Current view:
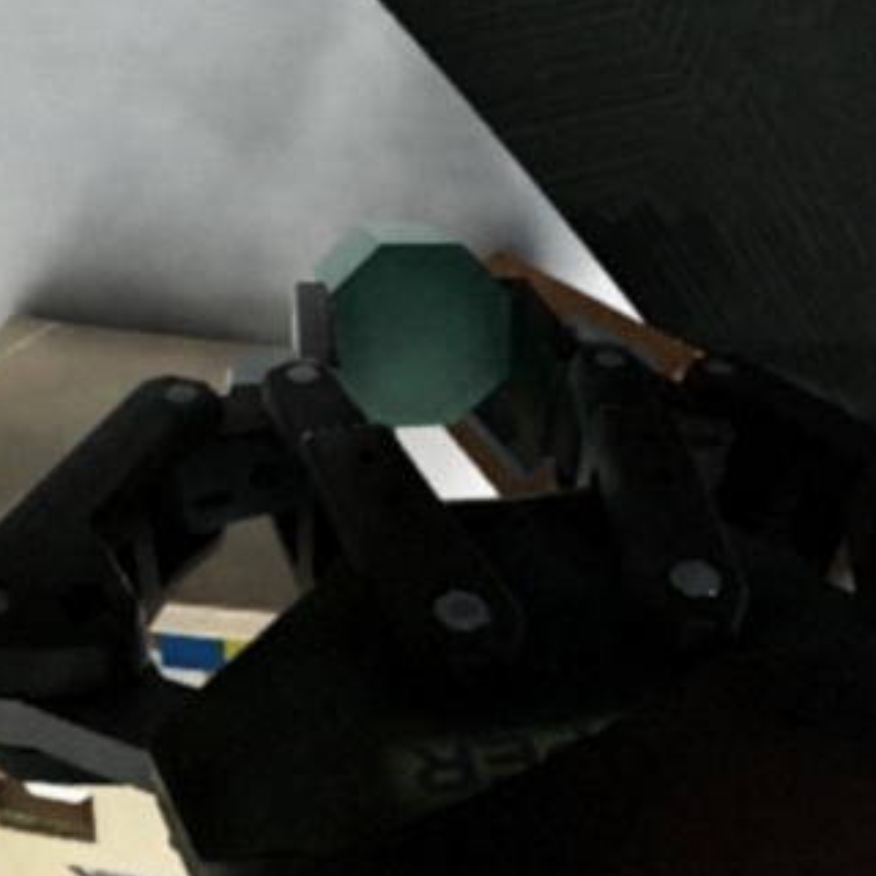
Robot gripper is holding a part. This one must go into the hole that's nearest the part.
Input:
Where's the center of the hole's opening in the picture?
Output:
(553, 390)
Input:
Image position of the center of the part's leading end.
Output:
(461, 371)
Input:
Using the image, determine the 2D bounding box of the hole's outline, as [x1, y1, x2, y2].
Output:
[468, 319, 649, 474]
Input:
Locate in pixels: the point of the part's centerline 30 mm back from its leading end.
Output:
(370, 278)
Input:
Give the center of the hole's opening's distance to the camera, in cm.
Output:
21.5 cm
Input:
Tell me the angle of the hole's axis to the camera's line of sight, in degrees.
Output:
56.6°
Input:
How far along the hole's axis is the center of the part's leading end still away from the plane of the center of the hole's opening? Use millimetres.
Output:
30 mm
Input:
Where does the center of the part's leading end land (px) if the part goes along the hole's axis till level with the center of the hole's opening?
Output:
(528, 455)
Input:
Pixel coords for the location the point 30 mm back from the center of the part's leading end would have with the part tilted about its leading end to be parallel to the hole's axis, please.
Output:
(383, 273)
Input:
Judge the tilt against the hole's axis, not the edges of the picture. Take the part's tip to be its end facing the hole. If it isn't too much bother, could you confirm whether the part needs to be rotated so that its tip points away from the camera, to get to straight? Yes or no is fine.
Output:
Yes
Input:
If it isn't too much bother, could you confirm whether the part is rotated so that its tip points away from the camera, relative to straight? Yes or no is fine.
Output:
No
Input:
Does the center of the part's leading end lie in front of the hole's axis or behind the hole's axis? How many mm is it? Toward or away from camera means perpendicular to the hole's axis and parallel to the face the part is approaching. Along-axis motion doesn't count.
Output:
In front, 16 mm
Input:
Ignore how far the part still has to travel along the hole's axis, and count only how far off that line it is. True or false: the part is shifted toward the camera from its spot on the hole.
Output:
True
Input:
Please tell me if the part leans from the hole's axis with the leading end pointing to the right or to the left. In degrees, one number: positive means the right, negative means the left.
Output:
5.9
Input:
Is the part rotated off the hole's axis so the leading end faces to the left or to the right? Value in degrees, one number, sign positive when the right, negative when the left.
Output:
5.9
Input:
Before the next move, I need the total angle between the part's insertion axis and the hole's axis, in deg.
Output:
8.8°
